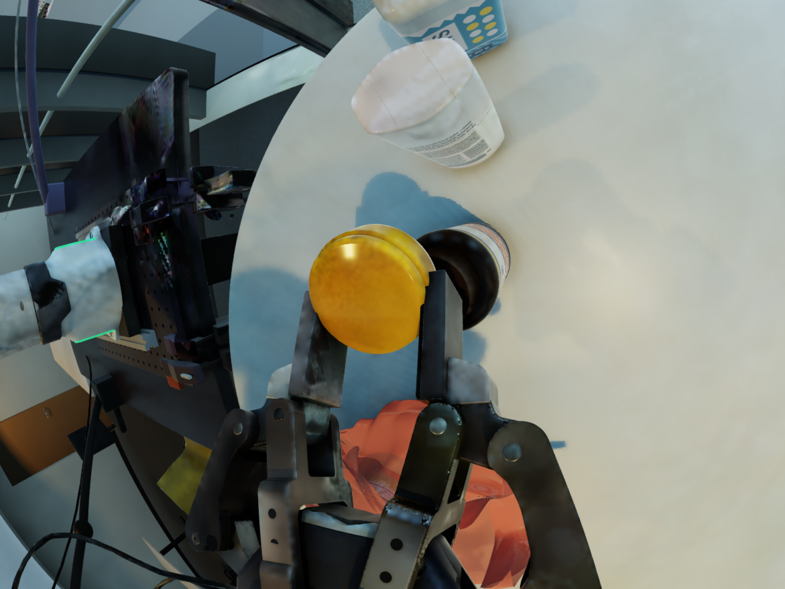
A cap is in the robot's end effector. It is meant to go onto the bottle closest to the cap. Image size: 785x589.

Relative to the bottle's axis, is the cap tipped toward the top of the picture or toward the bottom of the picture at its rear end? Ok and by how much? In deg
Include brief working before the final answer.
Leading end at (380, 282)
10 mm back along its center line: (368, 294)
If it were straight, that would be at (367, 288)
The difference has a component of 5.5 px toward the bottom of the picture
At about 3.12 px/mm, that's 5.5 / 3.12 = 1.8 mm
Its rear end leans asin(1.8 / 10) = 10° that way, so its leading end points toward the top of the picture
=> 10° down
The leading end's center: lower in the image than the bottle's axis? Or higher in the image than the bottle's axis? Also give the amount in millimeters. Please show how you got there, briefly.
Leading end at (380, 282), bottle at (428, 297)
Gap along the axis ≈ 18.7 mm
Pushed straight on, it lands at (401, 272)
Its miss has a component of 22.3 px toward the top of the picture
Scale that way ≈ 2.56 px/mm
Offset = 22.3 / 2.56 = 8.7 mm
=> 8.7 mm higher
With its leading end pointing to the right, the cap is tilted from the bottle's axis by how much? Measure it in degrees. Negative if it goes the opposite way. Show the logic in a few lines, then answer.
Leading end at (380, 282)
10 mm back along its center line: (368, 294)
If it were straight, that would be at (367, 288)
The difference has a component of 1.0 px to the right
At about 2.89 px/mm, that's 1.0 / 2.89 = 0.3 mm
Its rear end leans asin(0.3 / 10) = 2° that way, so its leading end points to the left
=> -2
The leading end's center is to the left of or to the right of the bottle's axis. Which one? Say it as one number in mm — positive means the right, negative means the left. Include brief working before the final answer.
Leading end at (380, 282), bottle at (428, 297)
Gap along the axis ≈ 18.7 mm
Pushed straight on, it lands at (401, 272)
Its miss has a component of 27.9 px to the left
Scale that way ≈ 2.49 px/mm
Offset = 27.9 / 2.49 = 11.2 mm
=> -11.2
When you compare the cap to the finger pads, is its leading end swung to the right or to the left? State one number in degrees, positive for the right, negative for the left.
2
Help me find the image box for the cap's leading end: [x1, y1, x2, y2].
[329, 223, 438, 333]
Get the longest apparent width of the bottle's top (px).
83
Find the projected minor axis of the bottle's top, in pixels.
76
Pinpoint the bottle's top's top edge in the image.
(429, 255)
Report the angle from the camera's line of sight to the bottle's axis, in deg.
22
